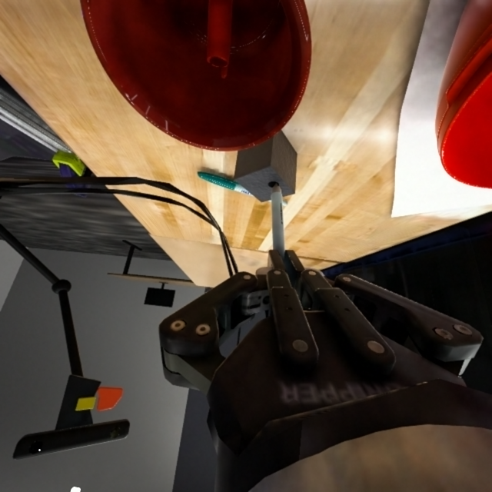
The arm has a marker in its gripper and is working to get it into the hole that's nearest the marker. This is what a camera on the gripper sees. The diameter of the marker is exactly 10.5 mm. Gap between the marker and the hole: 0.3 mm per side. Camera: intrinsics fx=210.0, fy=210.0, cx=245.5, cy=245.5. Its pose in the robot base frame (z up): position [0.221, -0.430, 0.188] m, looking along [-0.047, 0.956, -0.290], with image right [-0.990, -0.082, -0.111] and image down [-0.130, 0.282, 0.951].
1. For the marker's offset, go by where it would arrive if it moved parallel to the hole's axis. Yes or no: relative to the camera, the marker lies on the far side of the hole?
No

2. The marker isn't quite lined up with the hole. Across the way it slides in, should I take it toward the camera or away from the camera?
away

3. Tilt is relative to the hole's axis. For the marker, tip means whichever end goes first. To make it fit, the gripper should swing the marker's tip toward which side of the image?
Right

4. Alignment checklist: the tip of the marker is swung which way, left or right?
left

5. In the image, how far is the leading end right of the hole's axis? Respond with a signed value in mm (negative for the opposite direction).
2

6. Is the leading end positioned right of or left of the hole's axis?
right

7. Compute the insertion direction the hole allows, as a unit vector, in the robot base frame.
[0.00, 0.00, -1.00]

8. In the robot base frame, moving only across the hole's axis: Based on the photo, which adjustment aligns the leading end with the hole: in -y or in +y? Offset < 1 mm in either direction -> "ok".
+y

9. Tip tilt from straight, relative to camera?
8° away from the camera.

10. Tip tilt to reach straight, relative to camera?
8° toward the camera.

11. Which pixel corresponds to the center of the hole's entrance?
(273, 184)

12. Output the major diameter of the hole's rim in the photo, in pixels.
11 px

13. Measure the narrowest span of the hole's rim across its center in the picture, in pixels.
6 px

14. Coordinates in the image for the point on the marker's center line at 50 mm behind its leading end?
(277, 227)

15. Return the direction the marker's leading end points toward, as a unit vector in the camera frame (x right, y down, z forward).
[0.03, -0.91, 0.42]

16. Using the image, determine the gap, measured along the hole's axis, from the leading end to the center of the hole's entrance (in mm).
1 mm

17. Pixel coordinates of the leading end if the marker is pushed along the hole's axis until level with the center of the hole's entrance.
(276, 182)

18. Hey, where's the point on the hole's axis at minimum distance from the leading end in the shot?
(273, 185)

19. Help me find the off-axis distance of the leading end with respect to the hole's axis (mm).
5 mm
